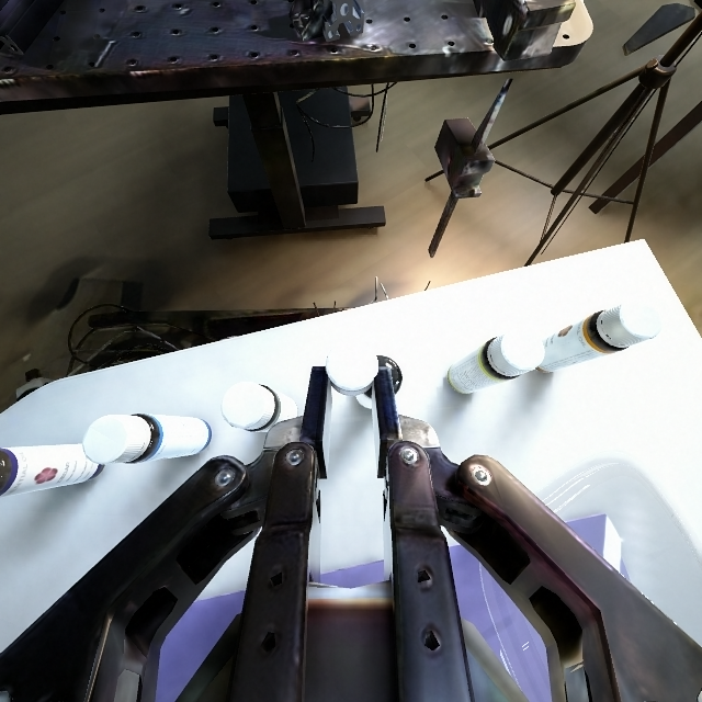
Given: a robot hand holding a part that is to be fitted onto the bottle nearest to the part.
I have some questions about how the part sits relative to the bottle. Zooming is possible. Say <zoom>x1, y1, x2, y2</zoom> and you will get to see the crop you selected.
<zoom>250, 280, 390, 420</zoom>
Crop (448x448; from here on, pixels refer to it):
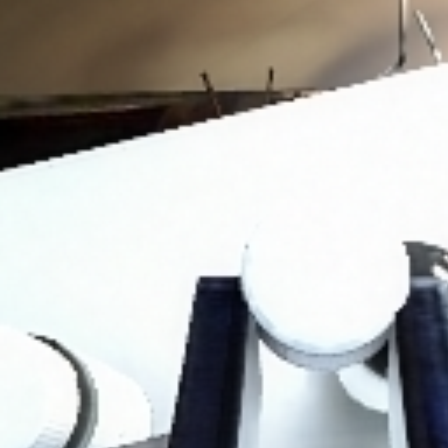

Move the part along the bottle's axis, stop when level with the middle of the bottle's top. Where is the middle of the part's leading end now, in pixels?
[323, 312]

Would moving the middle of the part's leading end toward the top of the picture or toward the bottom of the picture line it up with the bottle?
Up

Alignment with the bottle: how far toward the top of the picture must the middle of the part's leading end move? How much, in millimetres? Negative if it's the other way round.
1.7

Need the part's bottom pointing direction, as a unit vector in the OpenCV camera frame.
[-0.01, 0.26, 0.97]

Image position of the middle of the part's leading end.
[323, 293]

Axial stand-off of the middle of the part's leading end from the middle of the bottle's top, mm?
Unclear from nearly end-on: about 3 to 19 mm. A side view would settle it.

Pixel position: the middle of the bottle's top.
[419, 301]
